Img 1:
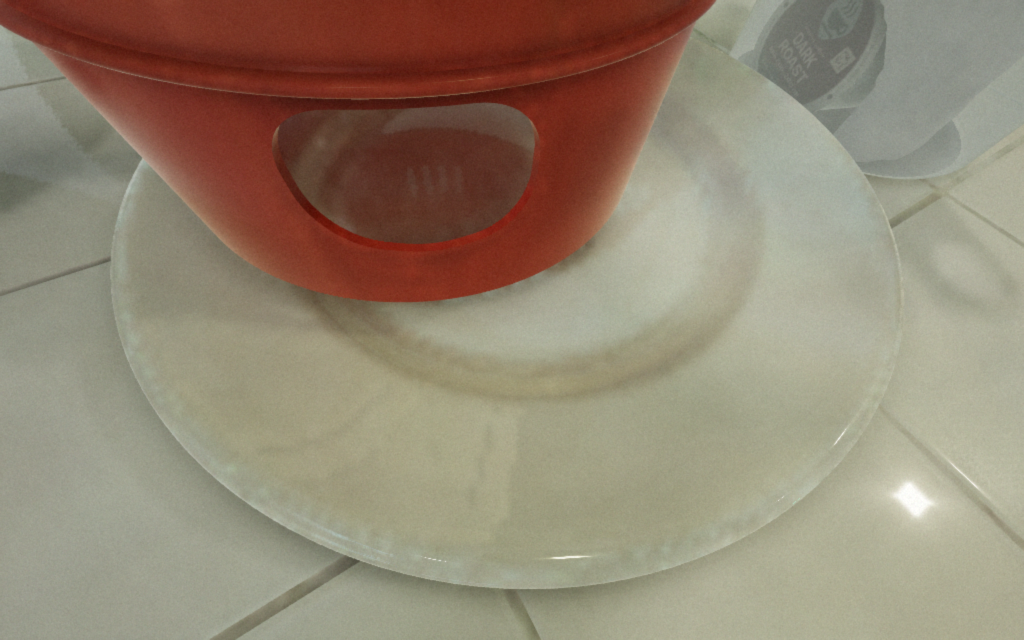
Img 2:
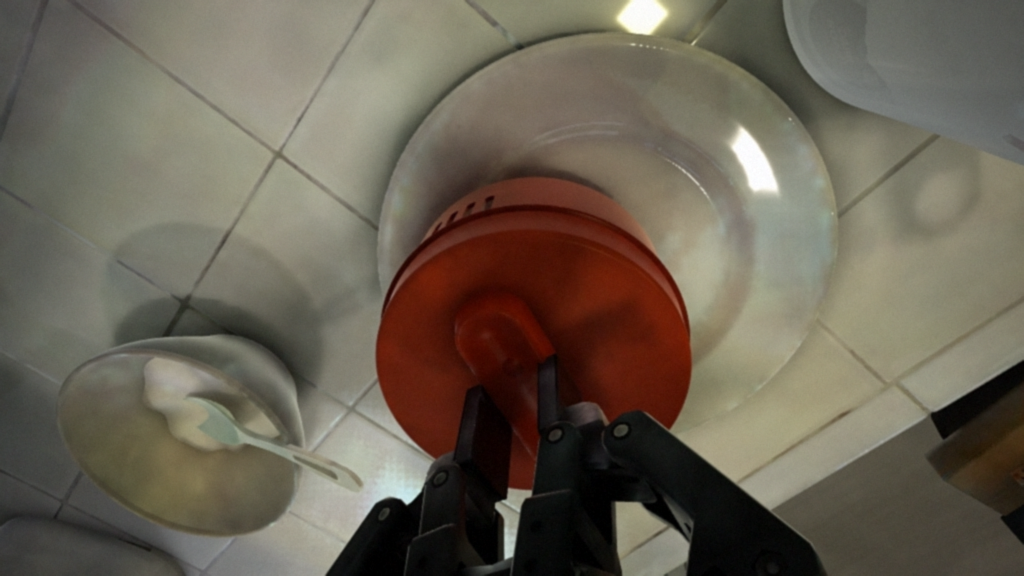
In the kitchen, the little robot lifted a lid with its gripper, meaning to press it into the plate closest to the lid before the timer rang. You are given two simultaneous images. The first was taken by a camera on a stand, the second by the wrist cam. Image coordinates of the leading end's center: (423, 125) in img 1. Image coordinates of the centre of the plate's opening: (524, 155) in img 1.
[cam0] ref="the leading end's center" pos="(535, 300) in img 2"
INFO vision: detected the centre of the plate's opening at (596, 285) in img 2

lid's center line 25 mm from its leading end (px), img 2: (533, 328)
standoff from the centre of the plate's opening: 5.3 mm
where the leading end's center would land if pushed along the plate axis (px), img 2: (535, 295)
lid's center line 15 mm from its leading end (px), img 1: (414, 68)
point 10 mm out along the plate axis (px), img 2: (598, 295)
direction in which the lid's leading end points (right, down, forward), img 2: [0.07, -0.46, 0.89]
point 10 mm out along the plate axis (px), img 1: (527, 123)
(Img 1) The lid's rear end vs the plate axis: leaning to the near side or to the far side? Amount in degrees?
0.5 deg to the far side
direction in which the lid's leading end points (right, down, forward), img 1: [-0.06, 0.49, 0.87]
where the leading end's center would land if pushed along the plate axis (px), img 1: (426, 142)
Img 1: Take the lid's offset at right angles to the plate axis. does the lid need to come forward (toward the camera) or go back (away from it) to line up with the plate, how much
forward, 5.4 mm
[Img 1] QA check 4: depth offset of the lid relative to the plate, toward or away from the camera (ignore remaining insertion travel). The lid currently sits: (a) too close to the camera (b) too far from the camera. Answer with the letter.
b
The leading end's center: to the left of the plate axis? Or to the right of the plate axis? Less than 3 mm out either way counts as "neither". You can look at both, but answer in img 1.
left
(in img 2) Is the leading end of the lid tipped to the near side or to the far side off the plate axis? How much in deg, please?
0.4 deg to the far side
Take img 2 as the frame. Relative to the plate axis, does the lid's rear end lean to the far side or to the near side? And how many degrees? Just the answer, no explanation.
0.4 deg to the near side
